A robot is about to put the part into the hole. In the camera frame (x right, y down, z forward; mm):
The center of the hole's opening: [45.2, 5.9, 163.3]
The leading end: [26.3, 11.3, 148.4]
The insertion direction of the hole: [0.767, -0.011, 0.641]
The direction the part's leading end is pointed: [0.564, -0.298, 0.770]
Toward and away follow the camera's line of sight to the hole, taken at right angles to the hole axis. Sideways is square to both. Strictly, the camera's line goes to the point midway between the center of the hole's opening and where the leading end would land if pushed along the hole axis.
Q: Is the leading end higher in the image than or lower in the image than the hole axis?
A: Lower
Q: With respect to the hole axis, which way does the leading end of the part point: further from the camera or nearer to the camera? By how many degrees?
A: 12 degrees further
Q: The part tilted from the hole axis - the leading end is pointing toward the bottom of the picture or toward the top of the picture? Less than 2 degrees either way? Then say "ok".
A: Up
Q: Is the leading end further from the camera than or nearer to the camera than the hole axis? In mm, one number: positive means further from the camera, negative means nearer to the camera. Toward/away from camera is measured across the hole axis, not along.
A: 1
